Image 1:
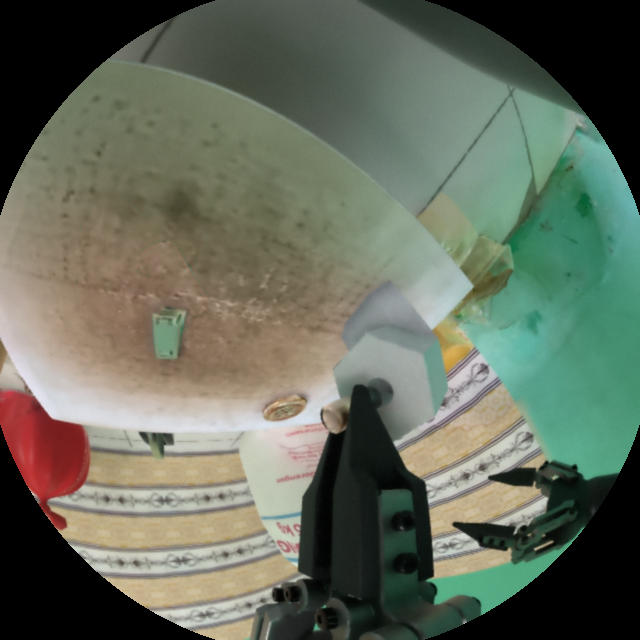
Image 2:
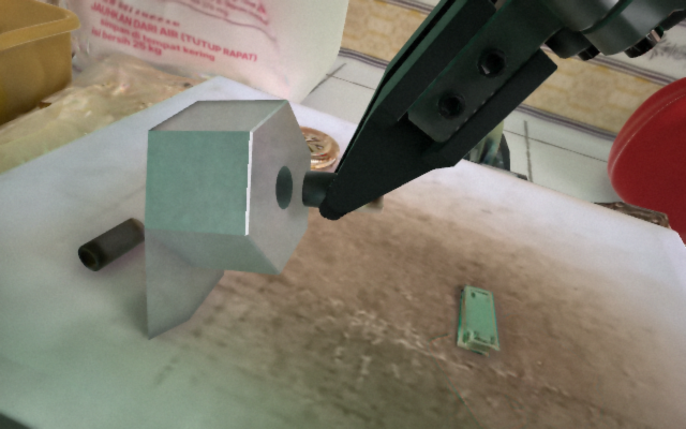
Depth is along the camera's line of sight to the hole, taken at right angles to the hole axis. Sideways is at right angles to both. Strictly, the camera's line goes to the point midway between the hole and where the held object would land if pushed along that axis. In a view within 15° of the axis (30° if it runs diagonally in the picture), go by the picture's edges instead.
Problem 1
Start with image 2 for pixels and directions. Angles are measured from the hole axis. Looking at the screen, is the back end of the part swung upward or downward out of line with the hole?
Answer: downward
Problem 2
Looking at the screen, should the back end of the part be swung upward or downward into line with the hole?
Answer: upward
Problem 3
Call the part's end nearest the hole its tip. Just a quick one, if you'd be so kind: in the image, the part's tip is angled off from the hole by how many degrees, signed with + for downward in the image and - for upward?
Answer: -3°
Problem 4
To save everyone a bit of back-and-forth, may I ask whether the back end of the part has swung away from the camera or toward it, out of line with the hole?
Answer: Away
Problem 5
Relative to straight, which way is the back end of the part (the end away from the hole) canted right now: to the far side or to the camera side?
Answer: Far side
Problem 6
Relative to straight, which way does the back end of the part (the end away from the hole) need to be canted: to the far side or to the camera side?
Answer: Camera side
